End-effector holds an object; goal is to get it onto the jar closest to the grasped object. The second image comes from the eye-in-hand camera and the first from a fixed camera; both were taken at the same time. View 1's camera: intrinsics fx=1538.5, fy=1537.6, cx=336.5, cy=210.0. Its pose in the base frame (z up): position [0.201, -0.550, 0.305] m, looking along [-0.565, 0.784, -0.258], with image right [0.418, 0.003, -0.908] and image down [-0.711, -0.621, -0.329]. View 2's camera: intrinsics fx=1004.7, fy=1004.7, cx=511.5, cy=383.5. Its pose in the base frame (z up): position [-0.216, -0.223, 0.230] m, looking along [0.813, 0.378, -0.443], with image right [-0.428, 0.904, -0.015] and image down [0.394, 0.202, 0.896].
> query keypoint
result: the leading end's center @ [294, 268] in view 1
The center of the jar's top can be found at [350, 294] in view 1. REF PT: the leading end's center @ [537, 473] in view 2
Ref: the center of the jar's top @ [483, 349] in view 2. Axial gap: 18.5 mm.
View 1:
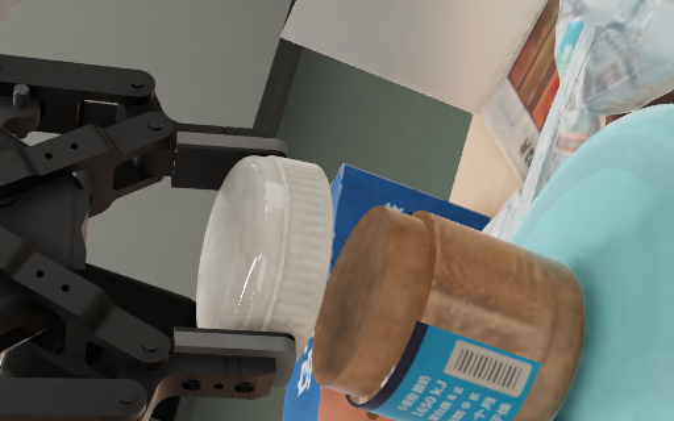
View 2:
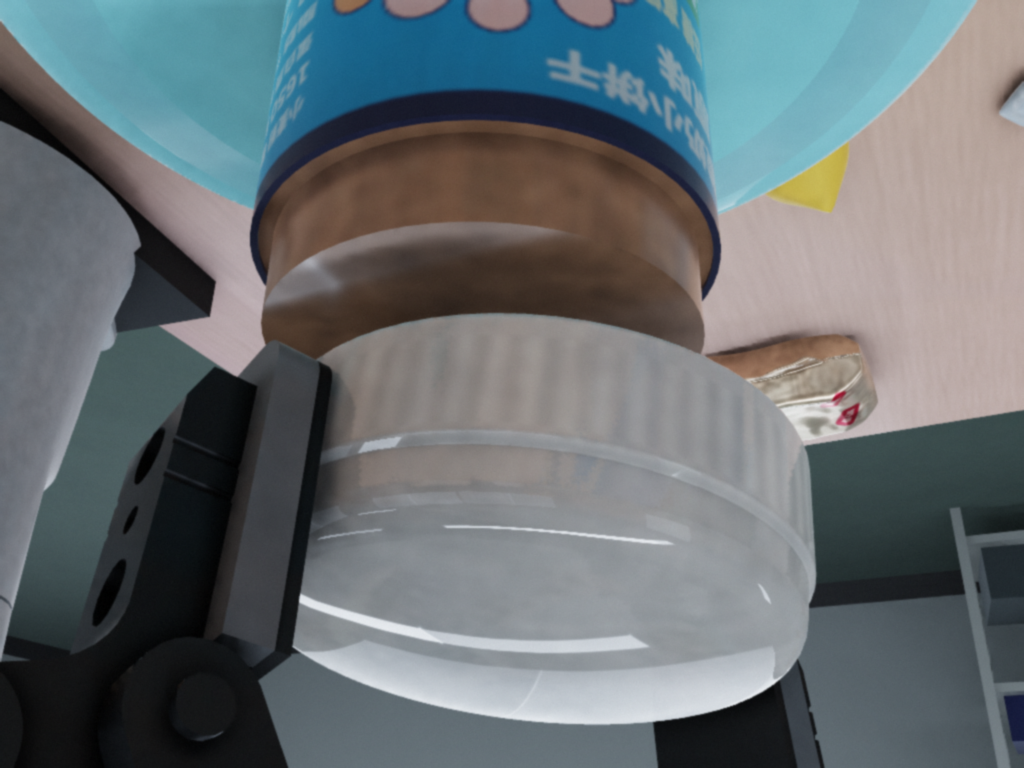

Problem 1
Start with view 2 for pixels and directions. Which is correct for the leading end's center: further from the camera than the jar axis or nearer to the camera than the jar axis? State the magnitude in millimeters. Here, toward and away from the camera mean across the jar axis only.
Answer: further, 0.2 mm
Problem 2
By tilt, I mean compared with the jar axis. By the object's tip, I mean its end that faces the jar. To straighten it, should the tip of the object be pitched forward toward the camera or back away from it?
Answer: The tip should be pitched forward toward the camera.
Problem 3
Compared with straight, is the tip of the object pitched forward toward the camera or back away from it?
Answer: The tip is pitched back away from the camera.
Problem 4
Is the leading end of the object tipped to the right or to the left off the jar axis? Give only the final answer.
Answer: right
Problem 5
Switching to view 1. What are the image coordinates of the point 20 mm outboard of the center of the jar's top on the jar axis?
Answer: [294, 275]
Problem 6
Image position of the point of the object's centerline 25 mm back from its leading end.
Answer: [222, 255]
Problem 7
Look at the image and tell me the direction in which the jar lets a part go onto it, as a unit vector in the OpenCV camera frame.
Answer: [0.91, 0.33, 0.26]
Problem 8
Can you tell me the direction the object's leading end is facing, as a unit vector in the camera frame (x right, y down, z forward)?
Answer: [0.93, 0.18, 0.32]
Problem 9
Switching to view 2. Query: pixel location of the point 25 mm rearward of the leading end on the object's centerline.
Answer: [517, 654]
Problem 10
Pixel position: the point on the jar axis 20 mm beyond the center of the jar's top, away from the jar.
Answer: [479, 482]
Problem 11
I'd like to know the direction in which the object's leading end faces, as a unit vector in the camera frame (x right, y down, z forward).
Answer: [0.11, -0.82, 0.56]
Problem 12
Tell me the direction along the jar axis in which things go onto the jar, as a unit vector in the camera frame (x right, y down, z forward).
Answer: [0.02, -0.90, 0.44]
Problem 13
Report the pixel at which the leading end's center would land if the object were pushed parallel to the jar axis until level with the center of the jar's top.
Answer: [538, 351]
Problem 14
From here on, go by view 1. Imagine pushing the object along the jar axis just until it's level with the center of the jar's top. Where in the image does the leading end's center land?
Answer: [346, 286]
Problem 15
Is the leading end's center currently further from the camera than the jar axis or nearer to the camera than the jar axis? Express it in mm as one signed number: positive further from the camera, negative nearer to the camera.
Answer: 7.5
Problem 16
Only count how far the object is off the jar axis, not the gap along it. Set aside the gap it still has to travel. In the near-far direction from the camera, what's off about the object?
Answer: It's too far from the camera.
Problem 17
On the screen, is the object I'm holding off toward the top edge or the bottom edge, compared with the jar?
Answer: top
